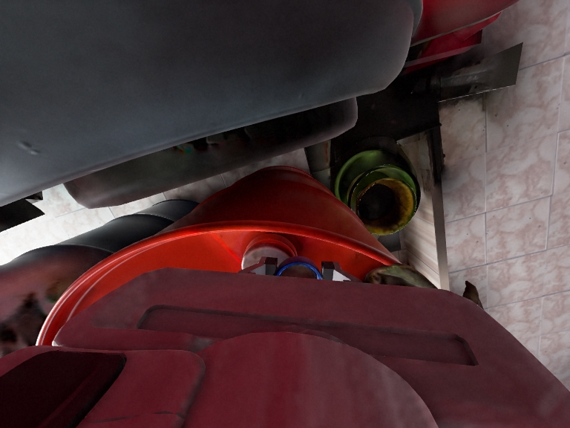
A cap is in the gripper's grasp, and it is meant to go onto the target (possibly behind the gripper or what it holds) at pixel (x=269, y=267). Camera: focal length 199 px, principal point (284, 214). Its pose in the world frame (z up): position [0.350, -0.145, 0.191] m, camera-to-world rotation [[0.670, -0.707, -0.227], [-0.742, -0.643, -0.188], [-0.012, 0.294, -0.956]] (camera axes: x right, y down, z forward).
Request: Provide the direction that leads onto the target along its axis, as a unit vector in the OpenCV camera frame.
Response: [0.01, -0.29, 0.96]
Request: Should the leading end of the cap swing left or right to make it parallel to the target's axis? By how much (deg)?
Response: 0°
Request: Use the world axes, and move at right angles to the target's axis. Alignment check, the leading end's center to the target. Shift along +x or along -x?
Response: -x
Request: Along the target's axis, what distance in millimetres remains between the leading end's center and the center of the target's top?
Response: 10 mm
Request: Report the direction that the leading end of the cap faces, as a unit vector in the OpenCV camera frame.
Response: [0.01, -0.30, 0.96]
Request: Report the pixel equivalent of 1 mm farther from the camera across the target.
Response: 0.9
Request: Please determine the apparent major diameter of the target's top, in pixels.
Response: 55 px
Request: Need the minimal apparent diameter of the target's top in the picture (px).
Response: 48 px
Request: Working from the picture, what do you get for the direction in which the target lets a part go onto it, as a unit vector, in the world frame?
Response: [0.00, 0.00, -1.00]
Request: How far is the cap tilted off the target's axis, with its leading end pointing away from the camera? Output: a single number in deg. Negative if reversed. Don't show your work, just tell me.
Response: 0
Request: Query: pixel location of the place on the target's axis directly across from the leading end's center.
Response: (268, 274)
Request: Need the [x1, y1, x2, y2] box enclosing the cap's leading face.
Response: [275, 255, 319, 293]
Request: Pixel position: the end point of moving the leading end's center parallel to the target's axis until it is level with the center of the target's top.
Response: (297, 268)
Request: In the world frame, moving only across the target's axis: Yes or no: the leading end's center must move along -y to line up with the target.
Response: No
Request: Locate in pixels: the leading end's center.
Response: (297, 274)
